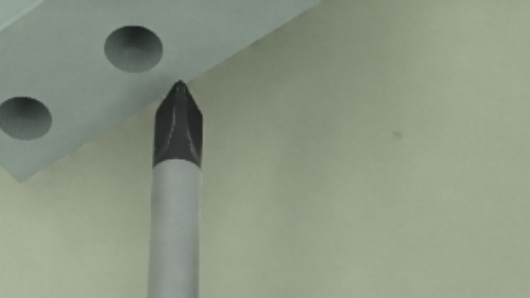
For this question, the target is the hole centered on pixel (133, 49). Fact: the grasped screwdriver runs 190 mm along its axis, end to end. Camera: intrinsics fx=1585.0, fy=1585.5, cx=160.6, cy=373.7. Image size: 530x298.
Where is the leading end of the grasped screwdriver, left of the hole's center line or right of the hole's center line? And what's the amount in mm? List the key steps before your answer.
Leading end at (180, 83), hole at (133, 49)
Gap along the axis ≈ 1.8 mm
Pushed straight in, it lands at (180, 72)
Its miss has a component of 48.6 px right
Scale that way ≈ 9.86 px/mm
Offset = 48.6 / 9.86 = 4.9 mm
=> 4.9 mm right
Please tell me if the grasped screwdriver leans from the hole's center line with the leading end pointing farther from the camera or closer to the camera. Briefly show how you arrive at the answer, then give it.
If it were straight, the grasped screwdriver would be seen about 37° from end-on
It's seen about 49° from end-on
Its back end leans 49 - 37 = 12° farther from the camera, so its leading end points closer to the camera
=> closer
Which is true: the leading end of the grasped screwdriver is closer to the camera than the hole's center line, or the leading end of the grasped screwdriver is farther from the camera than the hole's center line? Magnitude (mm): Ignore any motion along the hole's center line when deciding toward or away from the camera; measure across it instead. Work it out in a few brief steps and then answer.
Leading end at (180, 83), hole at (133, 49)
Gap along the axis ≈ 1.8 mm
Pushed straight in, it lands at (180, 72)
Its miss has a component of 19.5 px farther from the camera
Scale that way ≈ 8.06 px/mm
Offset = 19.5 / 8.06 = 2.4 mm
=> 2.4 mm farther
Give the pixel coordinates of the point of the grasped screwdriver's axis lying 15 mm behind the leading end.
(174, 201)
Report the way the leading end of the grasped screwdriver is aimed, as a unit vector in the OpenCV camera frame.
[0.04, -0.86, 0.52]
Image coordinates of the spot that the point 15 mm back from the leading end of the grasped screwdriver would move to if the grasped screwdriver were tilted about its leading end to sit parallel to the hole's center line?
(174, 181)
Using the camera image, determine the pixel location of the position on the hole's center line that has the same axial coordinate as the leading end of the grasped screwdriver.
(132, 60)
